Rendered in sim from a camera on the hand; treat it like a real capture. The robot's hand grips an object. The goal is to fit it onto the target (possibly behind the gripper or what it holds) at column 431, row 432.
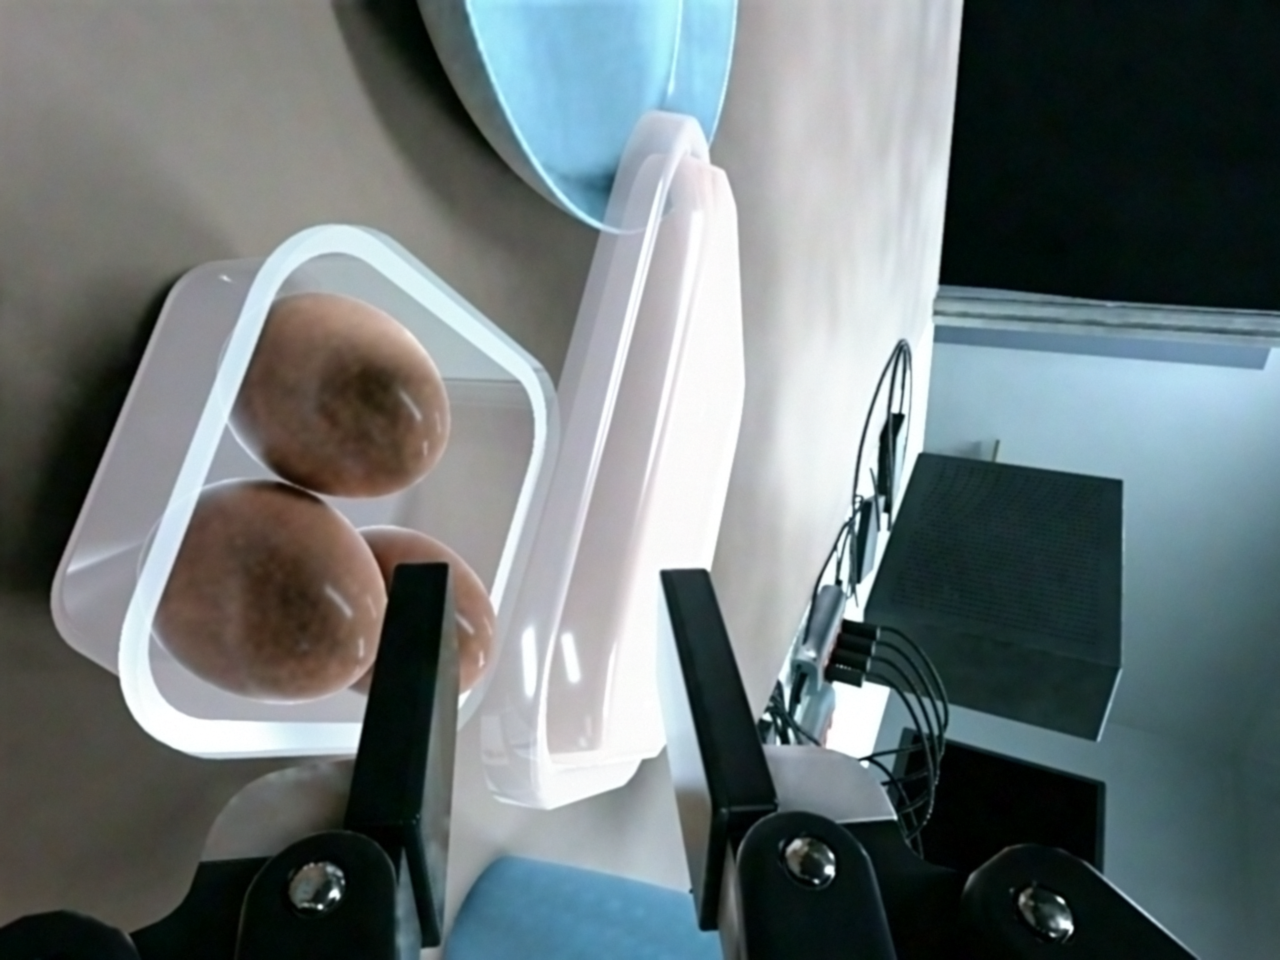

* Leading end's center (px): (630, 494)
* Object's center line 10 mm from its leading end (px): (685, 504)
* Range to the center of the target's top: 16.6 cm
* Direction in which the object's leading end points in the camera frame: [-0.97, -0.17, 0.20]
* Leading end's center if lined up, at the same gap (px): (629, 466)
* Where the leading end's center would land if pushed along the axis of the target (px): (434, 458)

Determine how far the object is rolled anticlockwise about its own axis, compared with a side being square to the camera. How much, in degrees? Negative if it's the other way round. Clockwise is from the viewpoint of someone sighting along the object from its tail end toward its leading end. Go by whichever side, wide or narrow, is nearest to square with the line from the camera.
-14.7

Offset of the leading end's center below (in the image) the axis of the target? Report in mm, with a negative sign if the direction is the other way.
4.9

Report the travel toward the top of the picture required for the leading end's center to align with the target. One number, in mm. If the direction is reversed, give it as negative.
4.9

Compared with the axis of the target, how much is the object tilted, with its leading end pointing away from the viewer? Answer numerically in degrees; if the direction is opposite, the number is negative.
-13.2

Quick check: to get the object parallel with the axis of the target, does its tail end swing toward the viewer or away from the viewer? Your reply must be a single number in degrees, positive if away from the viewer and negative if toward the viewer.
-13.2

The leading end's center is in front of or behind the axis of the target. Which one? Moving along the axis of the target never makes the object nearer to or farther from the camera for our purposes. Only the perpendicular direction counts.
Behind

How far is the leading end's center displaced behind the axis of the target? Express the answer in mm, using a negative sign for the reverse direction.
2.5
